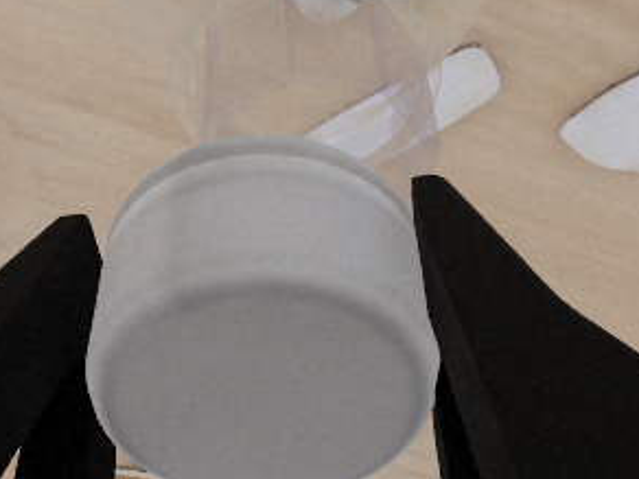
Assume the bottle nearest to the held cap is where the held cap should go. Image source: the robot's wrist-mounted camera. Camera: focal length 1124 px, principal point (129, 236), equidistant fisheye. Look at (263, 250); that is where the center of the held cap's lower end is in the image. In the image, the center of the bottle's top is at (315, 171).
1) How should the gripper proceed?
Swing the held cap's rear end 7 degrees to the far side, pivoting on its leading end. Shift the held cap 5.8 mm right and 3.8 mm to the near side. Then guide it straight on.
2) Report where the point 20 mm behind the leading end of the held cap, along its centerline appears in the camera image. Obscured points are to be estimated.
(263, 393)
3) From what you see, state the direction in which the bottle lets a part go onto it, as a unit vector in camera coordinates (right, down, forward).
[0.07, -0.73, 0.68]
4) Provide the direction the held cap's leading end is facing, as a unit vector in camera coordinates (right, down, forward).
[0.09, -0.64, 0.76]
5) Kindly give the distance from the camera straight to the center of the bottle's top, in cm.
12.0 cm
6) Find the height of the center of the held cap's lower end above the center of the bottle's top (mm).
7.6 mm
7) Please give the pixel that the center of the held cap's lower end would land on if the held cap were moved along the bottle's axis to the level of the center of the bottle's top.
(262, 199)
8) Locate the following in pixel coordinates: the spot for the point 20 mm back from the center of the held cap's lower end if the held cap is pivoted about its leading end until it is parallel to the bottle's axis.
(265, 409)
